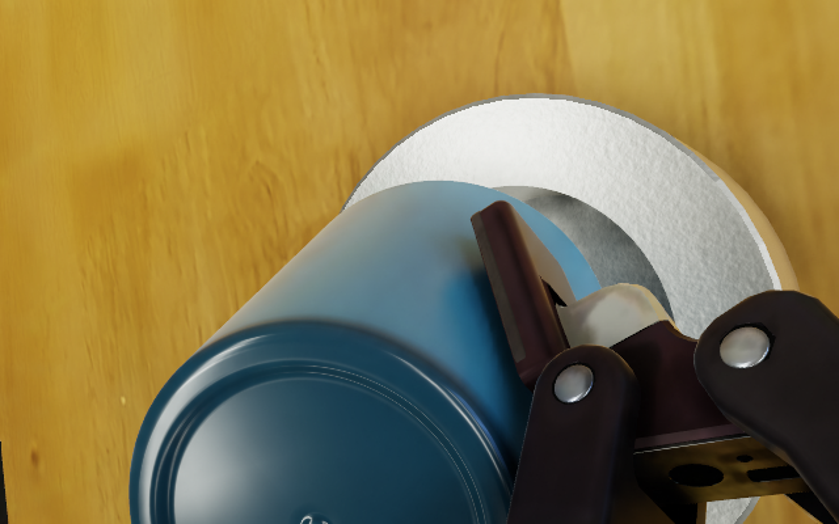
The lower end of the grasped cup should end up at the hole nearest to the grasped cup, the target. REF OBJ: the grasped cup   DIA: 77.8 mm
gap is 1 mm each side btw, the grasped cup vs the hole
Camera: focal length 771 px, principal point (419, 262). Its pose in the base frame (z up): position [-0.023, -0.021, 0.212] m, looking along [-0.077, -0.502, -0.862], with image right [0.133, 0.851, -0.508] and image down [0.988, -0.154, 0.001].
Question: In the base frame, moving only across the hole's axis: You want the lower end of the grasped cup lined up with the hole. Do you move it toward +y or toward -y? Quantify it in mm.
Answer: +y, 10 mm
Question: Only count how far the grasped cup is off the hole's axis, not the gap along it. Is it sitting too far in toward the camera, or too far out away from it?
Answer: Too far out away from it
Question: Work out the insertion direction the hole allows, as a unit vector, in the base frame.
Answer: [0.00, 0.00, -1.00]
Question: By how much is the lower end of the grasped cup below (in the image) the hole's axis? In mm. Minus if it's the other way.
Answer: -4
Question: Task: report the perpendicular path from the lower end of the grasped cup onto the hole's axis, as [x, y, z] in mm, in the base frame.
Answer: [3.0, 9.9, 0.0]
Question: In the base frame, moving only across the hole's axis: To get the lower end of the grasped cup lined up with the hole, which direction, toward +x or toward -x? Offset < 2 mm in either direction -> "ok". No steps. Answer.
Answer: +x
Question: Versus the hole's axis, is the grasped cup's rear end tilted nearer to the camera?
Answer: yes
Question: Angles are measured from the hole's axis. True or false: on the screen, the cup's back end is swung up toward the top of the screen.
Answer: False
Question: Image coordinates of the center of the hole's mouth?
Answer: (508, 350)
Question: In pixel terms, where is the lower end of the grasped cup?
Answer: (441, 348)
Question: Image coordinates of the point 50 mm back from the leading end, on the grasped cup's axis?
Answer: (383, 432)
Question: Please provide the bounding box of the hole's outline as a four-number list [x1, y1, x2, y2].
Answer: [371, 185, 679, 517]
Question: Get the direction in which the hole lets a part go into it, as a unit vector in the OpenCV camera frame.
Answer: [0.51, 0.00, 0.86]
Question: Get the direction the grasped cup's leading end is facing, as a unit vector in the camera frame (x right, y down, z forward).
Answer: [0.22, -0.18, 0.96]
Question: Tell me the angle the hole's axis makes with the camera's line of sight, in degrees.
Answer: 24.7°
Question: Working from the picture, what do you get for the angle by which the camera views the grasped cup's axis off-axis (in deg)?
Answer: 20.0°
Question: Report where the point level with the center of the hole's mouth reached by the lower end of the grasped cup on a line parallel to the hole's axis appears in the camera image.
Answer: (470, 342)
